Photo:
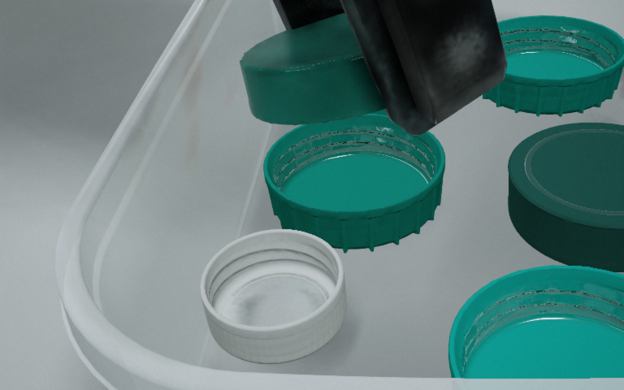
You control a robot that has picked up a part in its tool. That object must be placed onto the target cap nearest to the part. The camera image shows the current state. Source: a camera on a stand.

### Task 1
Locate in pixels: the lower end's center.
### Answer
[351, 84]
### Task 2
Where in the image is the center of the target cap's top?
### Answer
[353, 157]
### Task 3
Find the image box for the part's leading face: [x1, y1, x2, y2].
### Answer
[251, 50, 456, 125]
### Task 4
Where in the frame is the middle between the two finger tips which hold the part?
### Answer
[388, 68]
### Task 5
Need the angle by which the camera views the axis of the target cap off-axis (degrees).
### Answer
57
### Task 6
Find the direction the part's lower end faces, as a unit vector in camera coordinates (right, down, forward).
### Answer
[0.23, 0.88, 0.40]
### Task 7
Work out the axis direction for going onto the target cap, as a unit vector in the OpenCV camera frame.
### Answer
[0.09, 0.81, 0.58]
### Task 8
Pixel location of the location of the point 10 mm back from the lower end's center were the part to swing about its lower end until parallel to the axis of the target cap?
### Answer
[348, 37]
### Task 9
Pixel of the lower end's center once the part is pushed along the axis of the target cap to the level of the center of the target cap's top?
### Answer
[358, 176]
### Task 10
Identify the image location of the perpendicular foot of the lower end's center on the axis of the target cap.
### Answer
[346, 67]
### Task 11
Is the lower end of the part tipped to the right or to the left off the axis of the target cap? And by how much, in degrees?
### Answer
8 degrees right
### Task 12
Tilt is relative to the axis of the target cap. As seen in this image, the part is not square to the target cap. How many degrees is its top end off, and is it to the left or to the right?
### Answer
8 degrees, to the left
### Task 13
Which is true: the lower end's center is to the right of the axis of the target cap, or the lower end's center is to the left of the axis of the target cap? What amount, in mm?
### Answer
0.8 mm right
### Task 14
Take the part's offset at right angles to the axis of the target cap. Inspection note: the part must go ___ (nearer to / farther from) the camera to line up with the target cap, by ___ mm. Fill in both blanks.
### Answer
Farther from, 7.7 mm
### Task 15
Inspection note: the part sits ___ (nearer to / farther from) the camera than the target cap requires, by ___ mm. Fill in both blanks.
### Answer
Nearer to, 7.7 mm
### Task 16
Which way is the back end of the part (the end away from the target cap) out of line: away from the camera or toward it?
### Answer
Away from the camera
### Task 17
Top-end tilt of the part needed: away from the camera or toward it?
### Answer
The top end needs tilting 11° toward the camera.
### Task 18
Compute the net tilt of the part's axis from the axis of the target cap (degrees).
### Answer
14
